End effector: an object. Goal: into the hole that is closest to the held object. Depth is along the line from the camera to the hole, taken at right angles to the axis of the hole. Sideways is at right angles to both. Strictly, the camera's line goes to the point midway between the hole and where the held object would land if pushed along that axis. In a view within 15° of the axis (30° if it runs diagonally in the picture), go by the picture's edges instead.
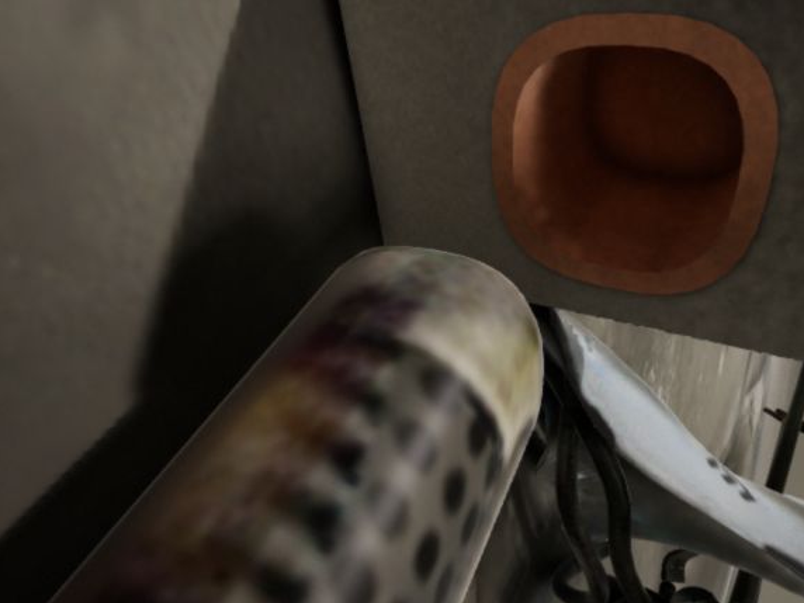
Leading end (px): [448, 328]
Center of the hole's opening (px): [615, 167]
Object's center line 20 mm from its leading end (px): [384, 430]
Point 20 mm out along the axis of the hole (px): [570, 225]
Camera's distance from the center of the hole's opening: 11.0 cm
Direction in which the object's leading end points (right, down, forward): [0.47, -0.60, 0.65]
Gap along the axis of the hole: 35 mm
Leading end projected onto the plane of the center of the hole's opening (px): [543, 217]
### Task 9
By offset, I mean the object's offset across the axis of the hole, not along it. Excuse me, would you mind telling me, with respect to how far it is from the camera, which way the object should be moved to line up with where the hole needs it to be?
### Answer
Nearer the camera
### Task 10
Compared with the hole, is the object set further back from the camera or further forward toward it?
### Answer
Further back
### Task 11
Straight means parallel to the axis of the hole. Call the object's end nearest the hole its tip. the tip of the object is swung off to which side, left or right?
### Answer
left
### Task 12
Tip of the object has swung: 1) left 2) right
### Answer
1
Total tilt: 6 deg
